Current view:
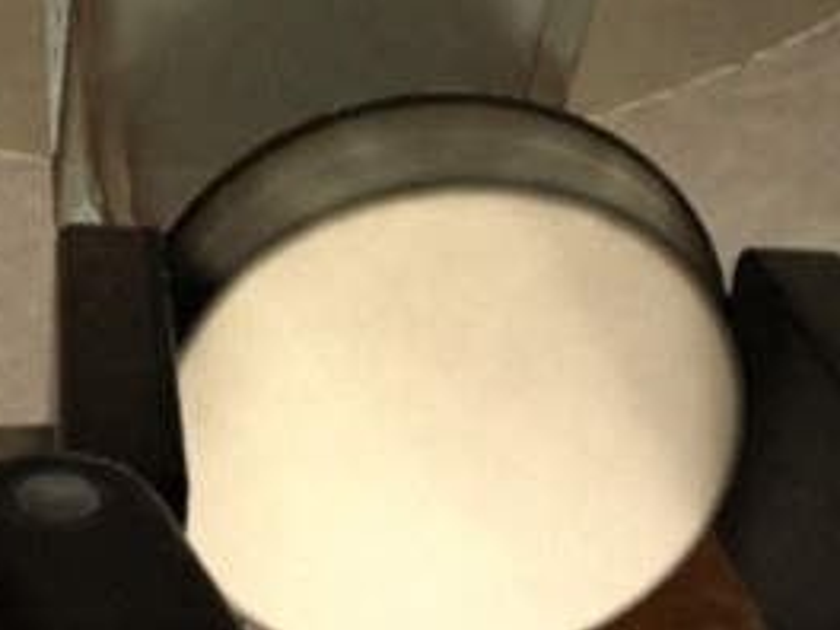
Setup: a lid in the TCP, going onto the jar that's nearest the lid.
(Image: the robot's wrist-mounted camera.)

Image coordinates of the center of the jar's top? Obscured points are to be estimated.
(352, 291)
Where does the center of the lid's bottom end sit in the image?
(421, 354)
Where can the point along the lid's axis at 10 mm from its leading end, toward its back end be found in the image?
(444, 432)
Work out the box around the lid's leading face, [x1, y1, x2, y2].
[123, 86, 724, 592]
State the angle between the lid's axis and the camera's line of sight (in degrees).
34
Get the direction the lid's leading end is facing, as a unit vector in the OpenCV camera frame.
[0.01, -0.47, 0.88]
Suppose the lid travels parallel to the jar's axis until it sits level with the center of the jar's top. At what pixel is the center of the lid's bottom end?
(408, 281)
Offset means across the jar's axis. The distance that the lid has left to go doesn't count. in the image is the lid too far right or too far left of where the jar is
too far right
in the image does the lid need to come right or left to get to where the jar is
left
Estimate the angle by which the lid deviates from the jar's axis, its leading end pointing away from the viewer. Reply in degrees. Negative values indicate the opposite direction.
14
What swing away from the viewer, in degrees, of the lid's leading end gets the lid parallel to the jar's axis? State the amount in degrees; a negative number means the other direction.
-14
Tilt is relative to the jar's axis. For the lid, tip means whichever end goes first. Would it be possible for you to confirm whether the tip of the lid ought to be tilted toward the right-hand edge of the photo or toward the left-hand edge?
It ought to be tilted toward the right-hand edge.
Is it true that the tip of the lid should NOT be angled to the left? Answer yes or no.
yes
